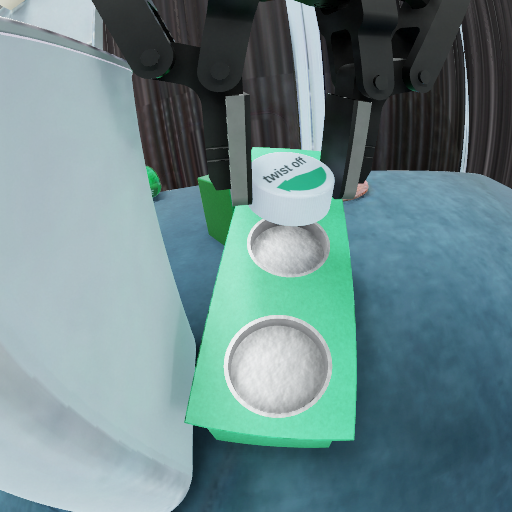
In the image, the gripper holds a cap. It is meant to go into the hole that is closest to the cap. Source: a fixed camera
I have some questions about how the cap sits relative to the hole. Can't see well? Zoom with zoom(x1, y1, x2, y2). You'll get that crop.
zoom(200, 140, 350, 290)
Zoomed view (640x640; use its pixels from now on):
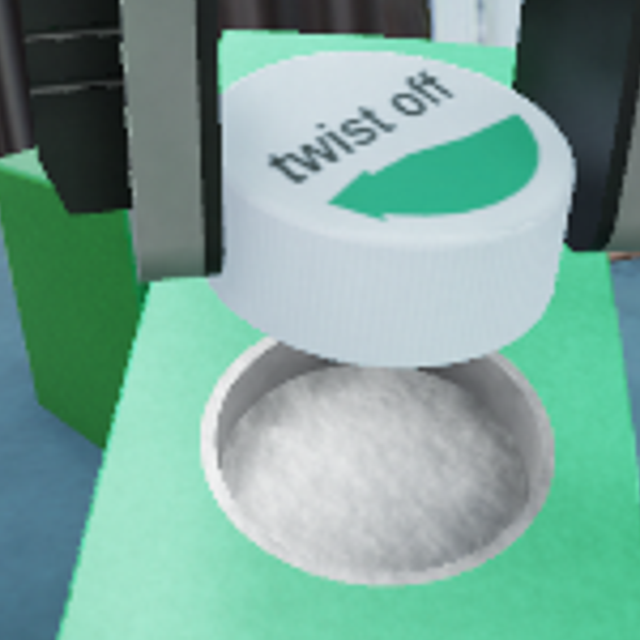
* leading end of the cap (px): (377, 246)
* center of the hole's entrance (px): (379, 433)
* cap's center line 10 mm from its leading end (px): (388, 154)
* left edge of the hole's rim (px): (216, 420)
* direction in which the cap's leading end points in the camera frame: [-0.02, 0.65, 0.76]
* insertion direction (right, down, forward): [0.04, 0.60, 0.80]
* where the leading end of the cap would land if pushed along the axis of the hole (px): (366, 409)
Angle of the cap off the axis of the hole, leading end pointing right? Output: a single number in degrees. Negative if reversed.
-3
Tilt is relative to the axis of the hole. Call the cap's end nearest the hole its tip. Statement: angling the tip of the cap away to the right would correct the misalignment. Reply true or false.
true
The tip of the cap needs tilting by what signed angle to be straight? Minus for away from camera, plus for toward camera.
-4°
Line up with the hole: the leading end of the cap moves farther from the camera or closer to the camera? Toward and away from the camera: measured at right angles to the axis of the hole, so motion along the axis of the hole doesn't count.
closer
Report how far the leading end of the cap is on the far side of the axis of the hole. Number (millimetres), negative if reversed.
3
